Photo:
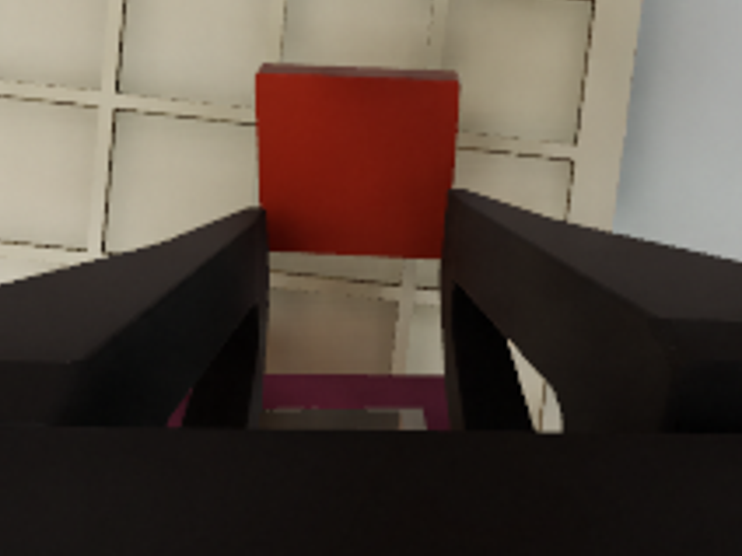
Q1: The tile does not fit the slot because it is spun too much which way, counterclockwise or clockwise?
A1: clockwise
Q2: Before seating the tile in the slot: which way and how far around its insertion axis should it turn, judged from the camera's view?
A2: counterclockwise 9°
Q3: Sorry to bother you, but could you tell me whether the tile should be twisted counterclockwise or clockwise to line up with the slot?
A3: Counterclockwise
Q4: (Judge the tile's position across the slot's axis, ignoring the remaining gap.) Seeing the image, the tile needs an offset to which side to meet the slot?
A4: The left
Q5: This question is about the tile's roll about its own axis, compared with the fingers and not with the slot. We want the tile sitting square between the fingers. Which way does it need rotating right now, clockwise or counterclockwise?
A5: It needs rotating counterclockwise, by 4°.
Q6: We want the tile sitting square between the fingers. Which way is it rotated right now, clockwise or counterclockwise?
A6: Right now it's rotated clockwise, by 4°.
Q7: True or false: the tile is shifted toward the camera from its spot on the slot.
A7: False
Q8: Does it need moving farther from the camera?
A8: No.
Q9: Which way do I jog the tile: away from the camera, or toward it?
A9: toward
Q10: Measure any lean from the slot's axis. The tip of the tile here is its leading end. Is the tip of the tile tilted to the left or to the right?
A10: The tip is tilted to the right.
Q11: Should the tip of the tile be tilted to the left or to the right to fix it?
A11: The tip should be tilted to the left.
